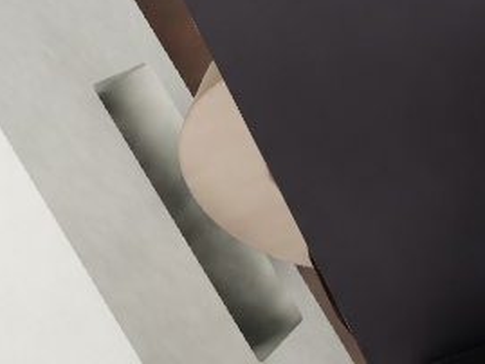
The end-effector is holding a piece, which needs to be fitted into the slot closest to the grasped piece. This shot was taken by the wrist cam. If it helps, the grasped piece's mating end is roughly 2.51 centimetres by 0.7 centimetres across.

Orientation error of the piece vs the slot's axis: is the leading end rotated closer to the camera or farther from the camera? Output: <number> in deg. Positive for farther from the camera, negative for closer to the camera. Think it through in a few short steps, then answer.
If it were straight, the piece would be seen about 61° from end-on
It's seen about 52° from end-on
Its tail end leans 61 - 52 = 9° closer to the camera, so its leading end points farther from the camera
So: 9
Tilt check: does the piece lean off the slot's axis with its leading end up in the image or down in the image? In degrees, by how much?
7° up
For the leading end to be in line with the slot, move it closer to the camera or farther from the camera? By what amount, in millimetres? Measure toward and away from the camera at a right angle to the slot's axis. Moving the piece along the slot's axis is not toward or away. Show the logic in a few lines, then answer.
Leading end at (221,191), slot at (202,206)
Gap along the axis ≈ 1.4 mm
Pushed straight in, it lands at (209,198)
Its miss has a component of 10.1 px farther from the camera
Scale that way ≈ 5.89 px/mm
Offset = 10.1 / 5.89 = 1.7 mm
So: 1.7 mm closer
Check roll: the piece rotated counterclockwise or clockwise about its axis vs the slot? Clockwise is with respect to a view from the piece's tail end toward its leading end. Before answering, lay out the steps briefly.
Across its leading end, its midline runs from (179,148) to (262,231)
Matched to the slot, that would run from (194,132) to (249,250)
So it's rolled about 27° counterclockwise
So: counterclockwise
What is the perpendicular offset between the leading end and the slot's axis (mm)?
1.7
